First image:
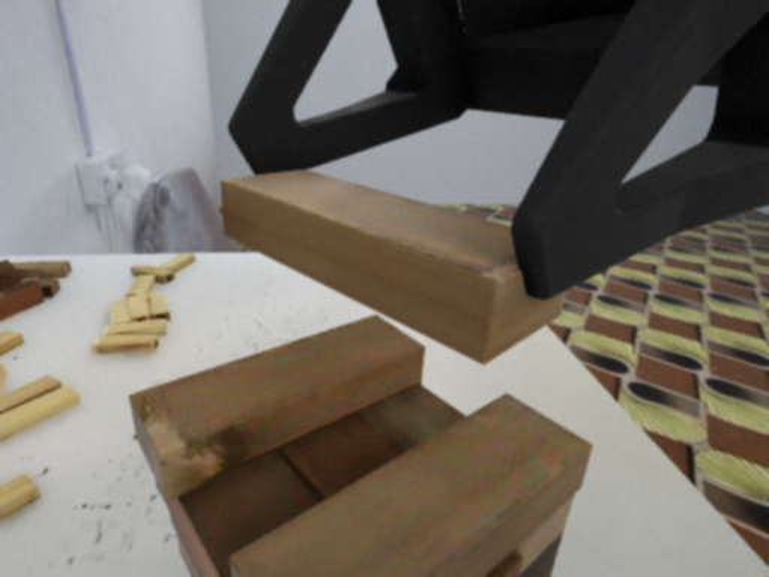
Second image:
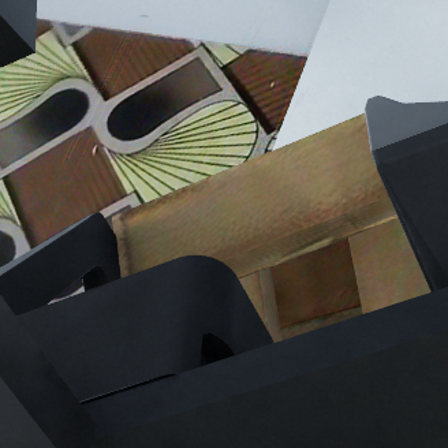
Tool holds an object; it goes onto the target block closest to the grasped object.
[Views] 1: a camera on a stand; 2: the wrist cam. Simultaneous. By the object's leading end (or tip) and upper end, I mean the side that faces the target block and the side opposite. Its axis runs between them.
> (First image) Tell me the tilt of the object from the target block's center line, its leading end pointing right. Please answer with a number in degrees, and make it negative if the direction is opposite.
0
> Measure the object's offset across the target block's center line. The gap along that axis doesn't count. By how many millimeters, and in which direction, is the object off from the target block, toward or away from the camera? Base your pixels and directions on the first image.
2.7 mm away from the camera
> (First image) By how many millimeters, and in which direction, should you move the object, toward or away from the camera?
2.7 mm toward the camera
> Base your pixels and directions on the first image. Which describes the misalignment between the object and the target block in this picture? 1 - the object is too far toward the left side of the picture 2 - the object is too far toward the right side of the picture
2
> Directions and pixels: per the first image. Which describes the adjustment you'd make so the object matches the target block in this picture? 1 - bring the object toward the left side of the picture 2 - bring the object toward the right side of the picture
1
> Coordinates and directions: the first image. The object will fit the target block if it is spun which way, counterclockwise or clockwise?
clockwise
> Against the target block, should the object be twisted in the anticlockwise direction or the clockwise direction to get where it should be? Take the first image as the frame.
clockwise
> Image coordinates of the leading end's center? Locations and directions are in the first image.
(366, 270)
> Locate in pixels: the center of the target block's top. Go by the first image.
(356, 463)
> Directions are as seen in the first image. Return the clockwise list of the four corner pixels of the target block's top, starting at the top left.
(281, 450), (359, 412), (434, 476), (352, 530)
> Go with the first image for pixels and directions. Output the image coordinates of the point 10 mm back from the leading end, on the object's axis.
(368, 220)
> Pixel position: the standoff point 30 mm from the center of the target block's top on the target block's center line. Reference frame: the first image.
(359, 349)
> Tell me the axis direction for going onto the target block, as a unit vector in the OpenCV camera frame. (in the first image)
[-0.05, 0.91, 0.41]
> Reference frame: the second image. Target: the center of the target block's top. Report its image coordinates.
(317, 277)
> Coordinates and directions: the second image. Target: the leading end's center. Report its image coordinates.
(267, 223)
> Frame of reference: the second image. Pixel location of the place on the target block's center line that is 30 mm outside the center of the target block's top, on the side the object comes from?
(283, 240)
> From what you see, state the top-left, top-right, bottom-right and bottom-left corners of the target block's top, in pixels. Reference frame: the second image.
(268, 254), (355, 228), (371, 302), (279, 326)
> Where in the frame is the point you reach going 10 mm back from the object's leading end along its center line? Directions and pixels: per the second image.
(252, 207)
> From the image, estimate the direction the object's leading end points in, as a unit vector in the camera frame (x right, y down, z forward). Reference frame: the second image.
[0.37, 0.47, 0.80]
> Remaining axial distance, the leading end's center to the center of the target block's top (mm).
46.2 mm
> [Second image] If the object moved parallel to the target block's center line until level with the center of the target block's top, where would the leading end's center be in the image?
(324, 283)
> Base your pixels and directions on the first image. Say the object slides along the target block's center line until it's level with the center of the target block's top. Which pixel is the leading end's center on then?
(360, 454)
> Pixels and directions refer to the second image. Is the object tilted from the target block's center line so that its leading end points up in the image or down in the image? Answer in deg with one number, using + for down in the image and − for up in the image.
0
